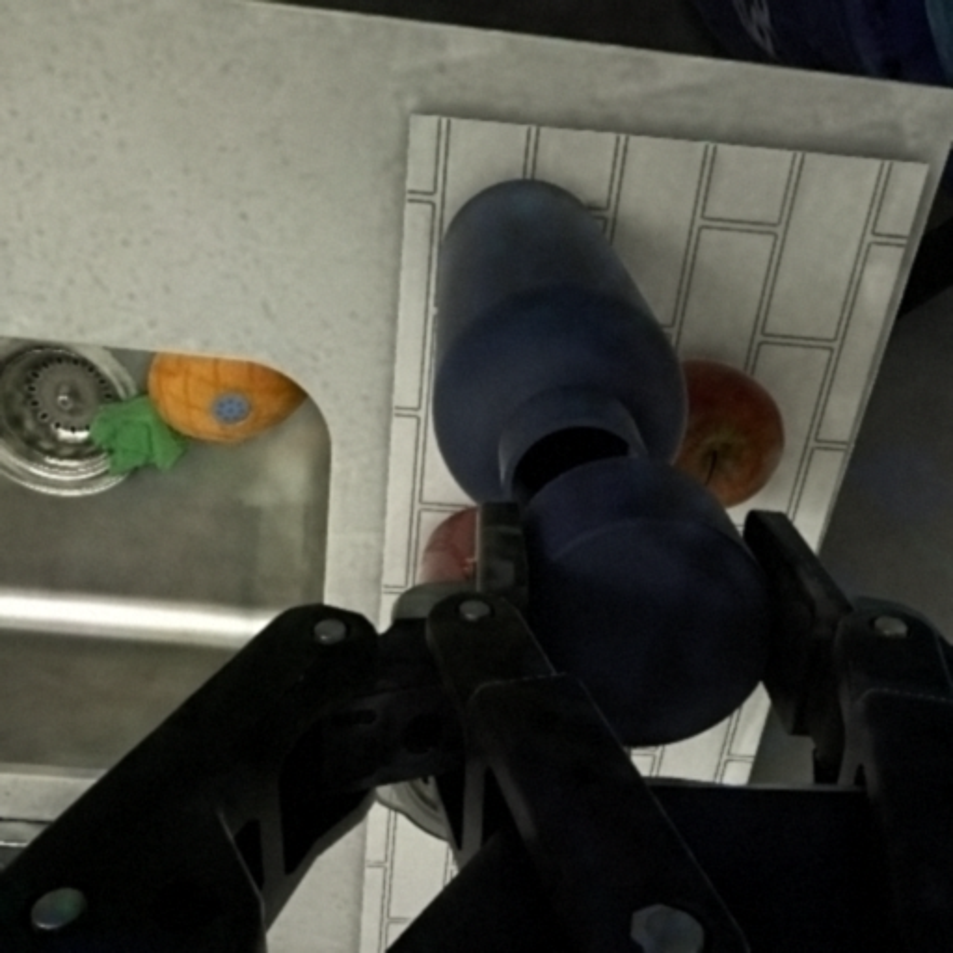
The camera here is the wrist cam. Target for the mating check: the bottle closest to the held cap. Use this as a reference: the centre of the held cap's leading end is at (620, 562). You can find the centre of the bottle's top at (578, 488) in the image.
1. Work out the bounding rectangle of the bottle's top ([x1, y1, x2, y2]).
[503, 418, 654, 553]
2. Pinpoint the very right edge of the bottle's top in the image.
(653, 468)
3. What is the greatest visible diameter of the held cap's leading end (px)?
232
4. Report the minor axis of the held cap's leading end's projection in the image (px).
205
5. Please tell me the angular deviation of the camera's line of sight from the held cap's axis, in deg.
28
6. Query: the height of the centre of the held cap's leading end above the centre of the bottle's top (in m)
0.0536
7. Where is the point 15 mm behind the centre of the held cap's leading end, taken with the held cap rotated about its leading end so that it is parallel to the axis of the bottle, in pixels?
(633, 609)
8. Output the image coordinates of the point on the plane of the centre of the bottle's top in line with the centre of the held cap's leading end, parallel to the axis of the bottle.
(584, 440)
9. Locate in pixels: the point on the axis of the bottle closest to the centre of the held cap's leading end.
(611, 618)
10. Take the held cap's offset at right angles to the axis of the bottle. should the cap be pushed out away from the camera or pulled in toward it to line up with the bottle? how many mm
pushed out away from the camera, 11.7 mm
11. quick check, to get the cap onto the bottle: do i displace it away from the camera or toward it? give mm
away from the camera, 11.7 mm
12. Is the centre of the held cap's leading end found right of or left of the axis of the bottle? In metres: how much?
0.0043 m right
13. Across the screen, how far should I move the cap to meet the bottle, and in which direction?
4.3 mm to the left
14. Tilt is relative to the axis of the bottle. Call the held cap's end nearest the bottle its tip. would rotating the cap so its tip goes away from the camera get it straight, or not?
no
